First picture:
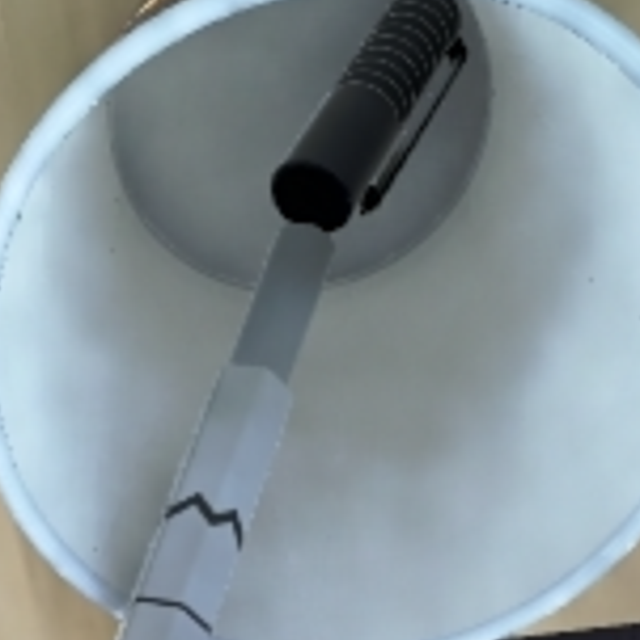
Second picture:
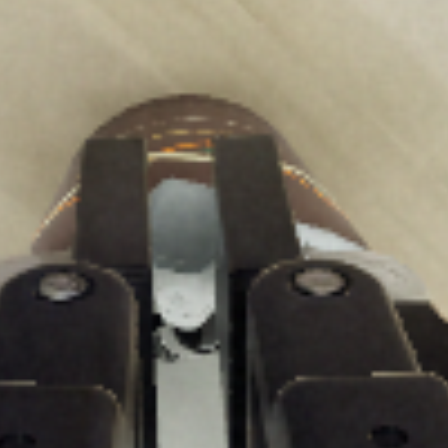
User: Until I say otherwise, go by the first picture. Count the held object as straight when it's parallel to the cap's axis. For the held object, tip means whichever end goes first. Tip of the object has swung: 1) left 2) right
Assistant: 1
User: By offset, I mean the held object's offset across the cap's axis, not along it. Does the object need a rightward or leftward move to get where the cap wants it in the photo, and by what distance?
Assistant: Leftward, 2.9 mm
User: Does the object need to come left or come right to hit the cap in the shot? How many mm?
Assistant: Left, 2.9 mm
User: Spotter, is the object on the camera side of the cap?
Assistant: No
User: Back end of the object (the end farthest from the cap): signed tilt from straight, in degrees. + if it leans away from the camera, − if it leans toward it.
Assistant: 2°
